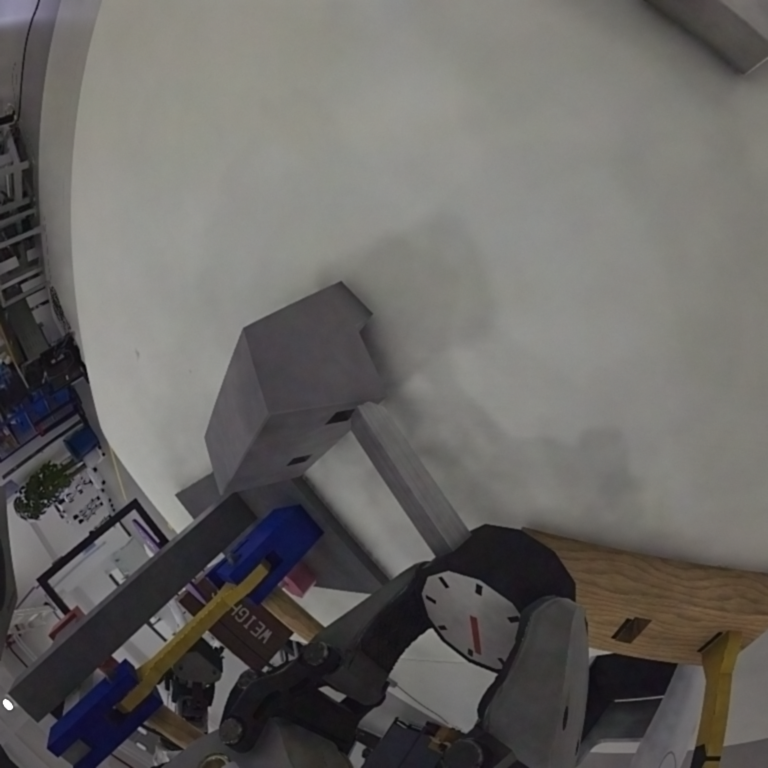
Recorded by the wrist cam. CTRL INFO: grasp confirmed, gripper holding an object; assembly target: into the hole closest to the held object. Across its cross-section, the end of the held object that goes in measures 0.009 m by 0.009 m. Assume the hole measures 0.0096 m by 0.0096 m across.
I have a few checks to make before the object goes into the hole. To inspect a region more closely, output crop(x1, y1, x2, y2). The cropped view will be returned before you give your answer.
crop(230, 310, 440, 520)
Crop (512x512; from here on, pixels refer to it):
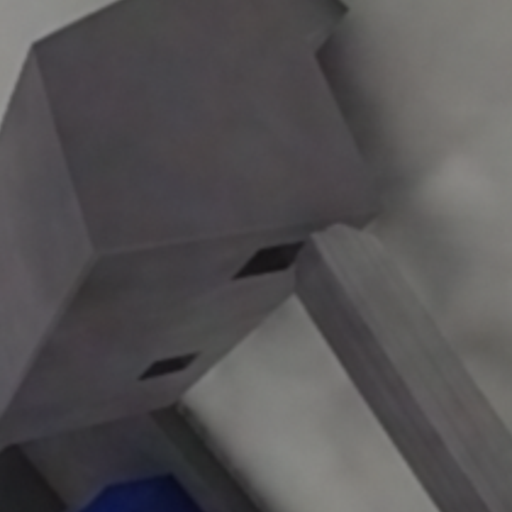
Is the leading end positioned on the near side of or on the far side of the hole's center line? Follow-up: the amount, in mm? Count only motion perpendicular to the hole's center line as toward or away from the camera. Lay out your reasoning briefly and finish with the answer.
Leading end at (317, 238), hole at (274, 259)
Gap along the axis ≈ 2.9 mm
Pushed straight in, it lands at (308, 218)
Its miss has a component of 24.9 px to the near side
Scale that way ≈ 2.38 px/mm
Offset = 24.9 / 2.38 = 10.5 mm
Answer: Near side, 10.5 mm
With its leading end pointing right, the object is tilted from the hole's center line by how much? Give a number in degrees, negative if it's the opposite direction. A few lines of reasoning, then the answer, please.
Leading end at (317, 238)
30 mm back along its center line: (453, 440)
If it were straight, that would be at (415, 461)
The difference has a component of 43.1 px right
At about 8.46 px/mm, that's 43.1 / 8.46 = 5.1 mm
Its rear end leans asin(5.1 / 30) = 10° that way, so its leading end points left
Answer: -10
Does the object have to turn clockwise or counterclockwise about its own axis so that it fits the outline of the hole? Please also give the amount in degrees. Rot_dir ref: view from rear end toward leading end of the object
Clockwise, 4°
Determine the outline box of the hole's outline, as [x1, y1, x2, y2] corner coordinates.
[230, 238, 319, 280]
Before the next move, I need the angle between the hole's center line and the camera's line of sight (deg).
73°
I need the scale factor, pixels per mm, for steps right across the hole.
7.3
